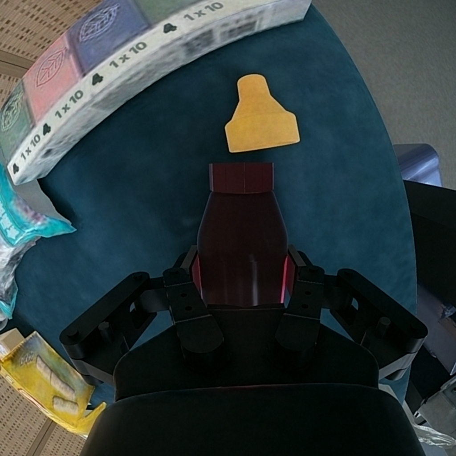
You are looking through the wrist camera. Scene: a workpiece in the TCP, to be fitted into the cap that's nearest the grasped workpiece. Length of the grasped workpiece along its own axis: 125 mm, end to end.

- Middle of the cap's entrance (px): [264, 146]
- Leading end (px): [241, 162]
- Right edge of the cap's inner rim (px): [295, 142]
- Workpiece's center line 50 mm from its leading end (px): [242, 245]
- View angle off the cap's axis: 87°
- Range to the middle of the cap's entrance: 13.7 cm
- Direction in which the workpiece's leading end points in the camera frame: [-0.03, -0.96, -0.28]
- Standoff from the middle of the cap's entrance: 7.5 mm
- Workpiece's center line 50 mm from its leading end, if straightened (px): [255, 243]
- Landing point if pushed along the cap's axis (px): [239, 150]
